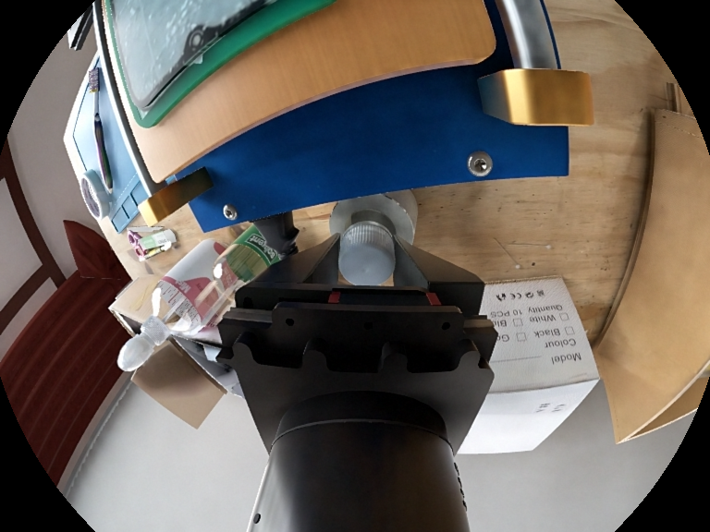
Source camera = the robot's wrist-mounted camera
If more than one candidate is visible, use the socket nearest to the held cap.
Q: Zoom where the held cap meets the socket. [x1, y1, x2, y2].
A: [310, 170, 420, 280]
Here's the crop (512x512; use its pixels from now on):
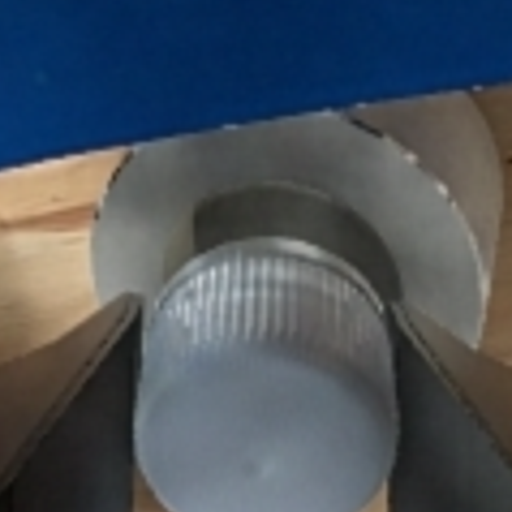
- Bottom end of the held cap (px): (268, 343)
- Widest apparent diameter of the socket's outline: 247 px
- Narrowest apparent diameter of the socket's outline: 206 px
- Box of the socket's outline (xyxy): [162, 180, 402, 394]
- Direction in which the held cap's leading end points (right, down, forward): [0.05, -0.61, 0.79]
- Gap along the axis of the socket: 8.6 mm
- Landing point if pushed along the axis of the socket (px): (283, 310)

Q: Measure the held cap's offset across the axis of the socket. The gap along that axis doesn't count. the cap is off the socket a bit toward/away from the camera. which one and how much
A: away, 2.6 mm

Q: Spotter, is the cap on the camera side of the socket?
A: No

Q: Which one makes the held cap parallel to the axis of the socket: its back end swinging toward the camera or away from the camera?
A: Away

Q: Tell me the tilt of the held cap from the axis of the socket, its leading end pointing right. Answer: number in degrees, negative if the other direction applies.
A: -11.8

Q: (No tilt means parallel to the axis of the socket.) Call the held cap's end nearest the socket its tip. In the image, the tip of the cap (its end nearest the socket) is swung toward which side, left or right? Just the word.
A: left
